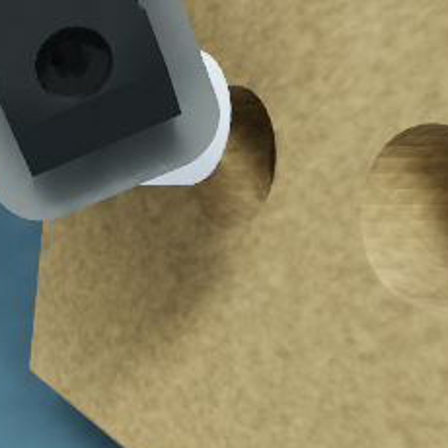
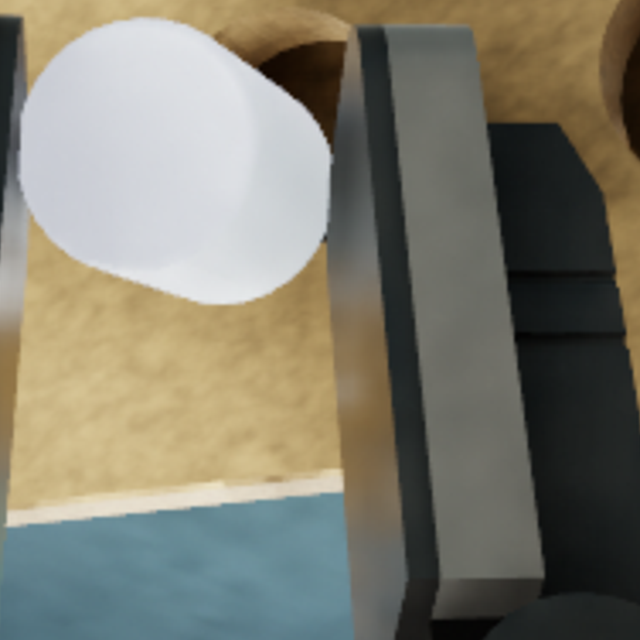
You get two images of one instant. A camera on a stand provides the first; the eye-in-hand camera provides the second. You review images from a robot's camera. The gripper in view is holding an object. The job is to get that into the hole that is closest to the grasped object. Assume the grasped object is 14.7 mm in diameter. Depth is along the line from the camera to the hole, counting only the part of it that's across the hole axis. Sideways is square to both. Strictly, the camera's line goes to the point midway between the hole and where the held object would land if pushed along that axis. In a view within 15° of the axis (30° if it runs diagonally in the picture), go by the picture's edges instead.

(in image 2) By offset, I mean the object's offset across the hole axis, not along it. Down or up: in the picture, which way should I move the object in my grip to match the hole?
up
